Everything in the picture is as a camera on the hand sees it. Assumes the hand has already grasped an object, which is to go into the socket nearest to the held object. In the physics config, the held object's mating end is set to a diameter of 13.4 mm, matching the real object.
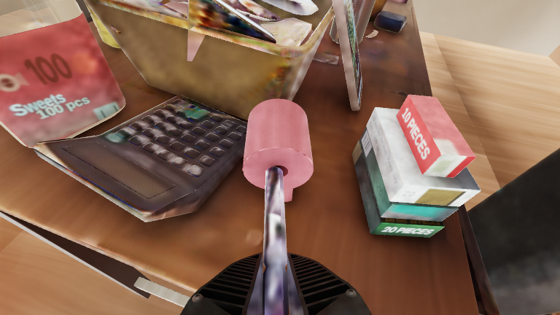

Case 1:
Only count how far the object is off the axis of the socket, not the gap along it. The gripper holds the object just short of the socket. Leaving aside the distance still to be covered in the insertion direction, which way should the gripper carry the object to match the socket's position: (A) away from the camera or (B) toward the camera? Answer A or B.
A
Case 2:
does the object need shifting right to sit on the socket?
yes
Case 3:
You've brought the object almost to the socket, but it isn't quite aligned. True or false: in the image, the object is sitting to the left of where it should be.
True
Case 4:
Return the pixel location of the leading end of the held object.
(274, 170)
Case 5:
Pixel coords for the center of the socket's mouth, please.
(278, 171)
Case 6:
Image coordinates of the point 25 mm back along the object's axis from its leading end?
(274, 198)
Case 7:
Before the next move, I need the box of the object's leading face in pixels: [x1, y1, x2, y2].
[267, 165, 281, 174]
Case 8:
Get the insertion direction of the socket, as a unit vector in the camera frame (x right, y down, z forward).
[-0.01, -0.76, 0.65]
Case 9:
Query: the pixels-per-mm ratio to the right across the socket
1.3
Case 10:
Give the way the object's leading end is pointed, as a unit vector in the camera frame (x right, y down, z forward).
[-0.02, -0.75, 0.66]
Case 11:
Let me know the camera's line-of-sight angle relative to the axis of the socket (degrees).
53°
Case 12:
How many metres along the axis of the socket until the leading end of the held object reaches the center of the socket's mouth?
0.0018 m
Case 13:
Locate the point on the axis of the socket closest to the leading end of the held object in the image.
(278, 173)
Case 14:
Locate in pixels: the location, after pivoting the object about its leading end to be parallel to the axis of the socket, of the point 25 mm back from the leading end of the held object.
(274, 198)
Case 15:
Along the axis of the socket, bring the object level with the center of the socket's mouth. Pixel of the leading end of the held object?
(274, 168)
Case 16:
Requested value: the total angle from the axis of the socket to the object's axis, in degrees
1°
